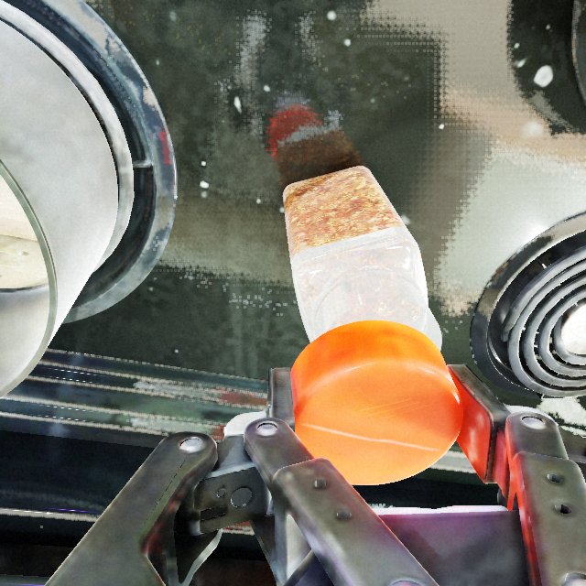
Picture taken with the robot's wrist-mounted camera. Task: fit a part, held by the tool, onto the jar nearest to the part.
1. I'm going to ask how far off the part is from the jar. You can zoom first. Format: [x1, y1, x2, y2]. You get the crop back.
[180, 210, 500, 530]
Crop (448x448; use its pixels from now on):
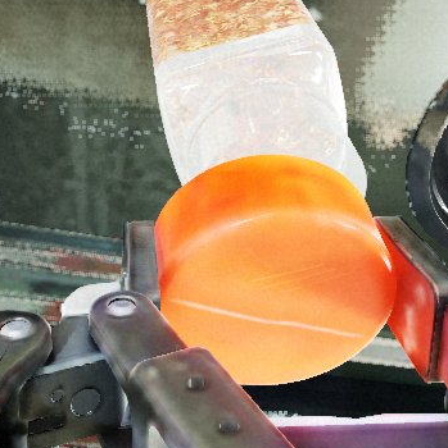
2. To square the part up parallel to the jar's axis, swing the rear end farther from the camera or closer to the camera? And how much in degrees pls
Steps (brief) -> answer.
If it were straight, the part would be seen about 45° from end-on
It's seen about 43° from end-on
Its rear end leans 45 - 43 = 2° closer to the camera, so its leading end points farther from the camera
Answer: farther, 2°
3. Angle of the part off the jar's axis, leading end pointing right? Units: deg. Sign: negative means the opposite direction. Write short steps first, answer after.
Leading end at (259, 243)
20 mm back along its center line: (275, 303)
If it were straight, that would be at (277, 304)
The difference has a component of 1.7 px left
At about 4.42 px/mm, that's 1.7 / 4.42 = 0.4 mm
Its rear end leans asin(0.4 / 20) = 1° that way, so its leading end points right
Answer: +1
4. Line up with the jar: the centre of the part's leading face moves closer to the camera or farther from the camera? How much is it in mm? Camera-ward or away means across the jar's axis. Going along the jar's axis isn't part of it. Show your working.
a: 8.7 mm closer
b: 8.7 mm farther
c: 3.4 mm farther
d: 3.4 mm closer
Leading end at (259, 243), jar at (280, 198)
Gap along the axis ≈ 23.8 mm
Pushed straight on, it lands at (243, 185)
Its miss has a component of 23.2 px closer to the camera
Scale that way ≈ 2.68 px/mm
Offset = 23.2 / 2.68 = 8.7 mm
Answer: b
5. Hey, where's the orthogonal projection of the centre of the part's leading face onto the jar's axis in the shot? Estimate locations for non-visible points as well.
(300, 256)
